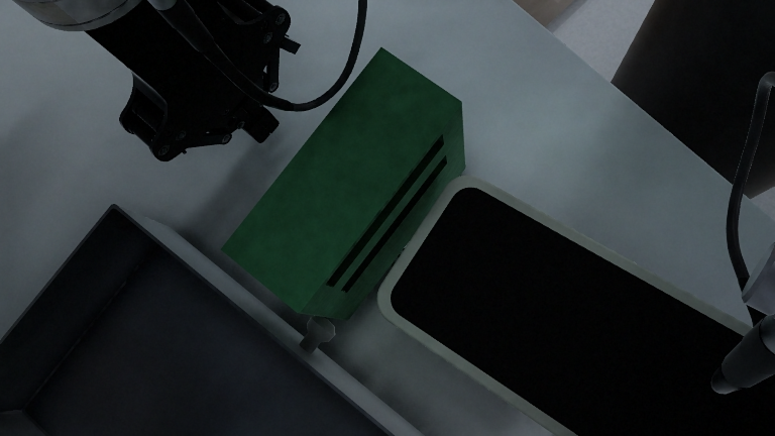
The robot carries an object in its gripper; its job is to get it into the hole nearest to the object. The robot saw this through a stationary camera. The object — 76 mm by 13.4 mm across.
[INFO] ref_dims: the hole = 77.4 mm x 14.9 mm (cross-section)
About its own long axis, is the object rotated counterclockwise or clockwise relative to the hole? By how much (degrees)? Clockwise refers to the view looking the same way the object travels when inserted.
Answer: Clockwise, 1°

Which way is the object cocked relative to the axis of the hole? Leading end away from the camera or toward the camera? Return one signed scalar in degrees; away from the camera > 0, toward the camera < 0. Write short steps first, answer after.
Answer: If it were straight, the object would be seen about 80° from end-on
It's seen about 73° from end-on
Its tail end leans 80 - 73 = 7° toward the camera, so its leading end points away from the camera
Answer: 7

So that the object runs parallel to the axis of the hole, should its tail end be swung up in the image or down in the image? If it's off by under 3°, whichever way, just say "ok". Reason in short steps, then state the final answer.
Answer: Leading end at (415, 238)
50 mm back along its center line: (510, 296)
If it were straight, that would be at (505, 305)
The difference has a component of 10.3 px up in the image
At about 2.3 px/mm, that's 10.3 / 2.3 = 4.5 mm
Its tail end leans asin(4.5 / 50) = 5° that way, so its leading end points down in the image
Answer: Down
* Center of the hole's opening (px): (395, 224)
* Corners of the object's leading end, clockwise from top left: (451, 176), (455, 185), (381, 298), (373, 294)
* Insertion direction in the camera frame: [-0.78, -0.59, 0.22]
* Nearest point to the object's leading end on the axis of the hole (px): (414, 239)
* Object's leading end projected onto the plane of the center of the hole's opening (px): (396, 223)
